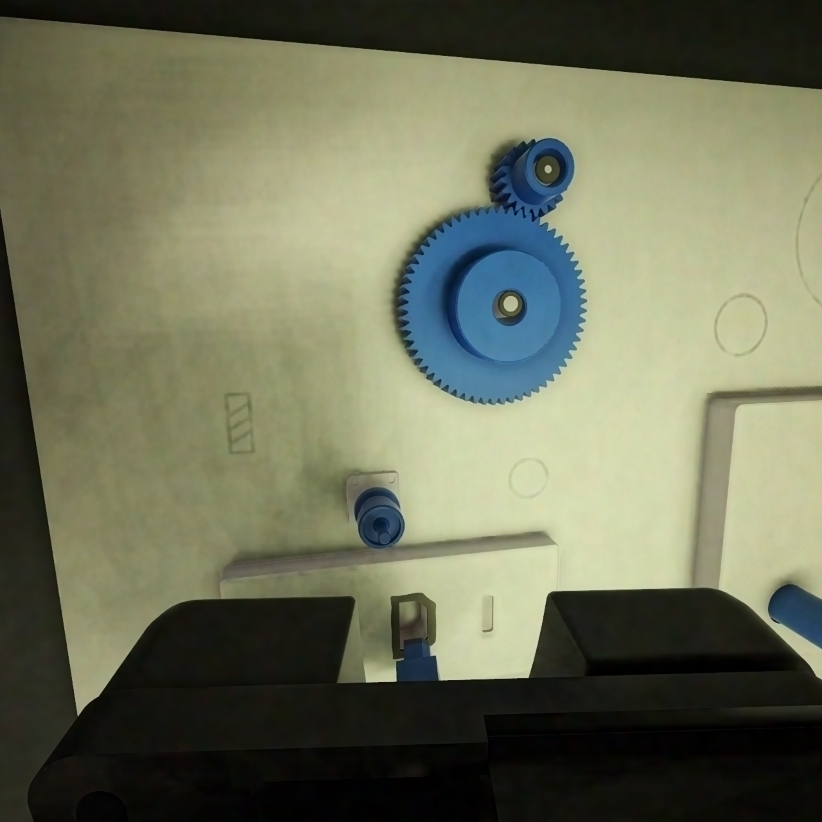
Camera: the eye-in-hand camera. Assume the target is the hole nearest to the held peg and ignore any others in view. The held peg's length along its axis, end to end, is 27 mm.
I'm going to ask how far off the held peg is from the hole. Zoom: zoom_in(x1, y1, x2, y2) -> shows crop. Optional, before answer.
zoom_in(340, 550, 490, 700)
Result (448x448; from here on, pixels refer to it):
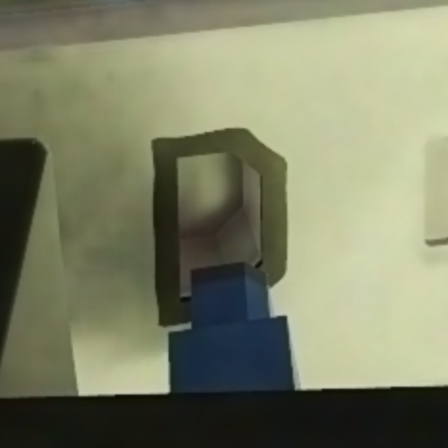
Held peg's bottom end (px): [239, 323]

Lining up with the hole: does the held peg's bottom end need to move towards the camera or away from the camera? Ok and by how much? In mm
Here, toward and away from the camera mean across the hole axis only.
Towards, 6 mm
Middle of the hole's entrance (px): [221, 226]

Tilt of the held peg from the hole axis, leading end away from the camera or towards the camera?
Towards

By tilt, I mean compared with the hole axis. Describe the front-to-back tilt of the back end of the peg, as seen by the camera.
Leaning away from the camera
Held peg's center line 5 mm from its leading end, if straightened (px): [248, 354]

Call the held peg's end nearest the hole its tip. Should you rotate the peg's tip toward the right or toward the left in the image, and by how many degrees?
Toward the left, 11°
